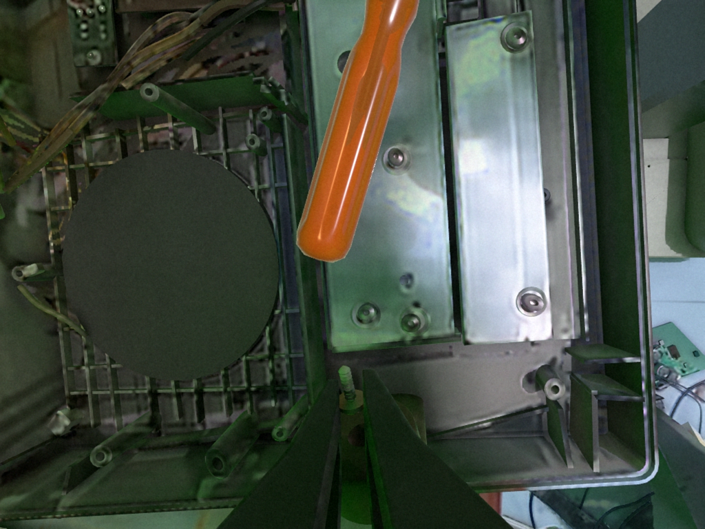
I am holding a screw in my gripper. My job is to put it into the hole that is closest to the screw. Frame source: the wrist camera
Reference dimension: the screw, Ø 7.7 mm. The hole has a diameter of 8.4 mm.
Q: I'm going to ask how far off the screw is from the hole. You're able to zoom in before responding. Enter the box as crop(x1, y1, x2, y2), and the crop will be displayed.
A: crop(280, 360, 430, 510)
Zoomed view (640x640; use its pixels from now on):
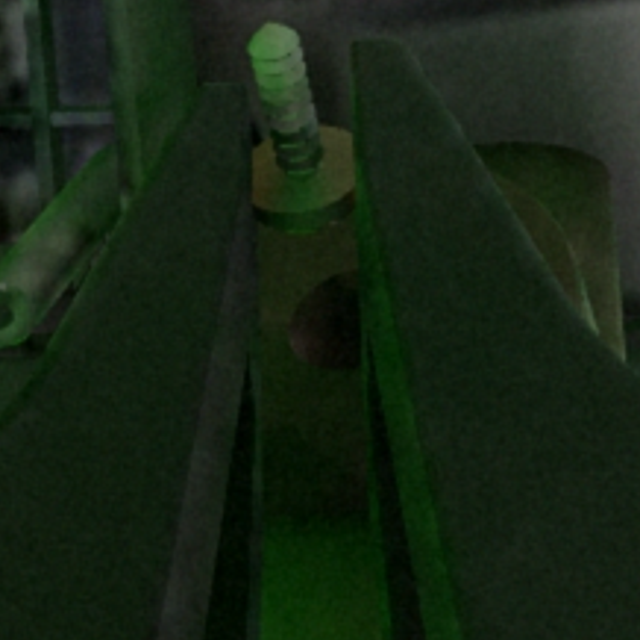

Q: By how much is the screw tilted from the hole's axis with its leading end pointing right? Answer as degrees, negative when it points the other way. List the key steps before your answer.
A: Leading end at [310, 202]
10 mm back along its center line: [278, 65]
If it were straight, that would be at [263, 71]
The difference has a component of 16.0 px right
At about 17.28 px/mm, that's 16.0 / 17.28 = 0.9 mm
Its rear end leans asin(0.9 / 10) = 5° that way, so its leading end points left
Final answer: -5

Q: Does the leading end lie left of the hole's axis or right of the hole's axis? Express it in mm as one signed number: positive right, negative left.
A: 0.1

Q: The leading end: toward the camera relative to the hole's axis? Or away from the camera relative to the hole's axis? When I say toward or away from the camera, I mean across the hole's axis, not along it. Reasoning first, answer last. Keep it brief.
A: Leading end at [310, 202], hole at [351, 317]
Gap along the axis ≈ 13.1 mm
Pushed straight in, it lands at [367, 361]
Its miss has a component of 46.7 px toward the camera
Scale that way ≈ 11.56 px/mm
Offset = 46.7 / 11.56 = 4.0 mm
Final answer: toward

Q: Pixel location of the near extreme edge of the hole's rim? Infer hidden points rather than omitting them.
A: [367, 364]

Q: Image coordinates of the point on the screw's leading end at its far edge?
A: [296, 163]

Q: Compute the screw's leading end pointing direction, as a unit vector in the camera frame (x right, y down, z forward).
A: [0.19, 0.91, 0.36]
